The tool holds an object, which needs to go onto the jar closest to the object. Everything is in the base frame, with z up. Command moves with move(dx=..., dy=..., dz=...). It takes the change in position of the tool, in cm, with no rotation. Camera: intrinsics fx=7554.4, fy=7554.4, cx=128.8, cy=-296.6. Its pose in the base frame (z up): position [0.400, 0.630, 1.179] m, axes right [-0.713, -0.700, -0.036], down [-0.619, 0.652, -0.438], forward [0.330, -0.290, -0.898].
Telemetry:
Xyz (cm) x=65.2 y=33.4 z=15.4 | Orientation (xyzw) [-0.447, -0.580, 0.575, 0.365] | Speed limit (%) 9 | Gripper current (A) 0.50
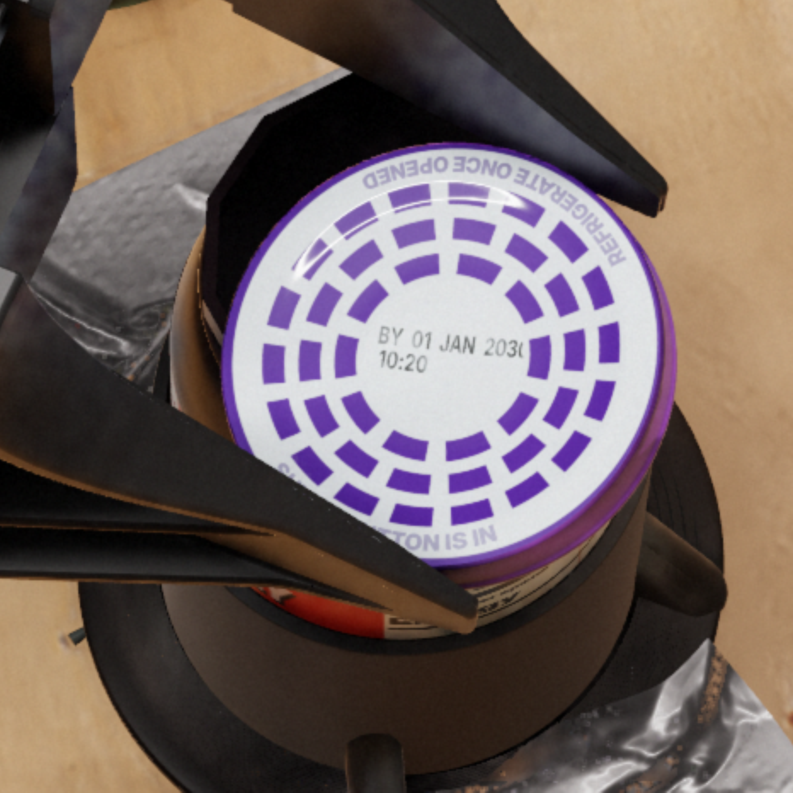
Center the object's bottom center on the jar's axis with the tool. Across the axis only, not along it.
move(dx=2.1, dy=-1.1, dz=0.0)
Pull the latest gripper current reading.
0.50 A
